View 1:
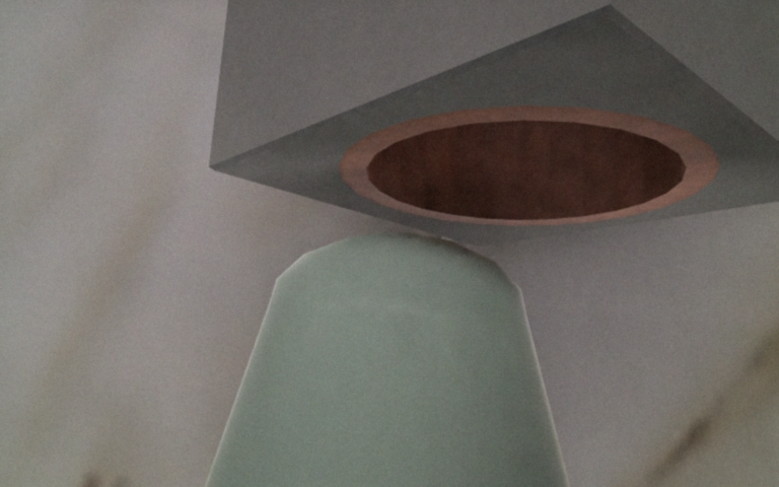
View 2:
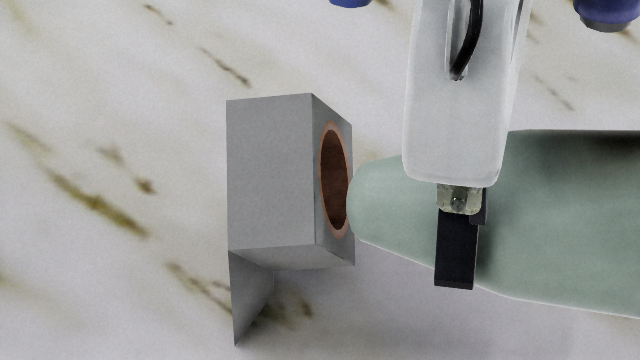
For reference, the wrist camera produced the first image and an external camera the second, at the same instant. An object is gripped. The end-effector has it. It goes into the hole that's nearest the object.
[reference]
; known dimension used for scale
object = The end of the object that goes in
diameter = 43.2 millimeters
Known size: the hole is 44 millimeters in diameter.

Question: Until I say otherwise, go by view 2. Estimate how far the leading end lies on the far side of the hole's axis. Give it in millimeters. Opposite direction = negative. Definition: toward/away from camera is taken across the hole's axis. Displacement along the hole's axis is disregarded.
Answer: -13.8

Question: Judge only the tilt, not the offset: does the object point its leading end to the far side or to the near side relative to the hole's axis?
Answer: near side

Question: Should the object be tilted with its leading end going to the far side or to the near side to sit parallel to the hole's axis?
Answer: far side

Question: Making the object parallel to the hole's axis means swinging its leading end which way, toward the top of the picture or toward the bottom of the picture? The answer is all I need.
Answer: down

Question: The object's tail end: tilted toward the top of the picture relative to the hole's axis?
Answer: no

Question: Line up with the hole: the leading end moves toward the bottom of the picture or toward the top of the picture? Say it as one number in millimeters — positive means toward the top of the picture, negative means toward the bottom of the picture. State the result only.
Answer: 8.9

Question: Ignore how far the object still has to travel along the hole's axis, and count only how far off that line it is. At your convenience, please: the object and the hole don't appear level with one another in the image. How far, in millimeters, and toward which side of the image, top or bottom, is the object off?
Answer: Toward the bottom, 8.9 mm

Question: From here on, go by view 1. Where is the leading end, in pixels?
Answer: (402, 232)

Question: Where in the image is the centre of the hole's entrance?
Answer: (519, 180)

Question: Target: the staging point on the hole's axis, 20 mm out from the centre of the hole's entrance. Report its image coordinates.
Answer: (517, 319)

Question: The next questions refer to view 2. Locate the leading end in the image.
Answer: (346, 199)

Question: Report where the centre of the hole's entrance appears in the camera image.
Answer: (334, 179)

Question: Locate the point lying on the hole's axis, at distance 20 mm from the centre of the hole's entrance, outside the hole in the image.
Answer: (379, 176)

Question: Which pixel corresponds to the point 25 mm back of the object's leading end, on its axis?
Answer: (404, 204)

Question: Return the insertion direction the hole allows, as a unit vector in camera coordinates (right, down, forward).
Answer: [-0.96, 0.08, 0.27]

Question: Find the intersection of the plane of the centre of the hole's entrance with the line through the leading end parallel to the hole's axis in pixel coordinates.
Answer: (327, 201)

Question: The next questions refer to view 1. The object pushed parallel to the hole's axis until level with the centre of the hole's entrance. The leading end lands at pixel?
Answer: (405, 175)
